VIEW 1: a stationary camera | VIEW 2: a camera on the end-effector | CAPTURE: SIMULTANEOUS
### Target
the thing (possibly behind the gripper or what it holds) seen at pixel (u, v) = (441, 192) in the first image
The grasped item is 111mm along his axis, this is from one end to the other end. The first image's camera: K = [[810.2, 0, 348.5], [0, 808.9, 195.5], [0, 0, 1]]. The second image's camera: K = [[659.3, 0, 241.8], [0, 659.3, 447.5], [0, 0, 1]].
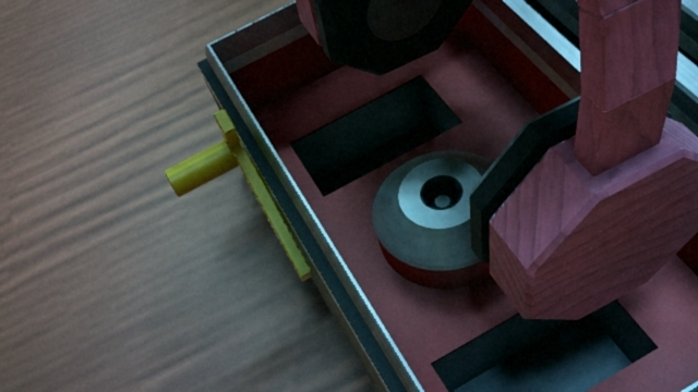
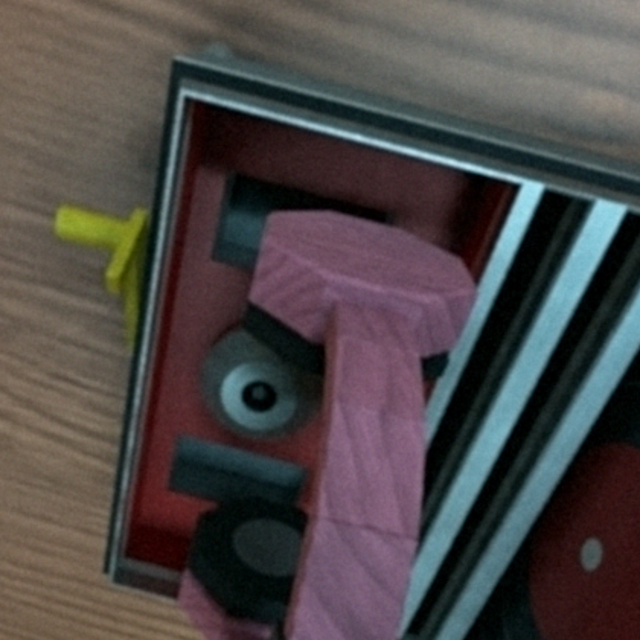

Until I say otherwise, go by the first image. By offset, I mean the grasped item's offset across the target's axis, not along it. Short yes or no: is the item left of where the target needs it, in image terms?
No
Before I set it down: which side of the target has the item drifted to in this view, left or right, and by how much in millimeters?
Right, 10.4 millimeters
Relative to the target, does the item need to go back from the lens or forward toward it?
Forward toward the lens, 8.6 mm.
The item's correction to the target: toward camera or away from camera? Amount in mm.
Toward camera, 8.6 mm.
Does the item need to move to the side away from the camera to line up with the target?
No
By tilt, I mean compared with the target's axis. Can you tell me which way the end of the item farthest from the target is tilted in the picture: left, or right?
Right
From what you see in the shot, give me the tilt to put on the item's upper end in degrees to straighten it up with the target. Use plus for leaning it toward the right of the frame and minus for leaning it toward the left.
-3°
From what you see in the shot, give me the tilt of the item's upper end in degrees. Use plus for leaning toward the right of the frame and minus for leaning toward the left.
3°
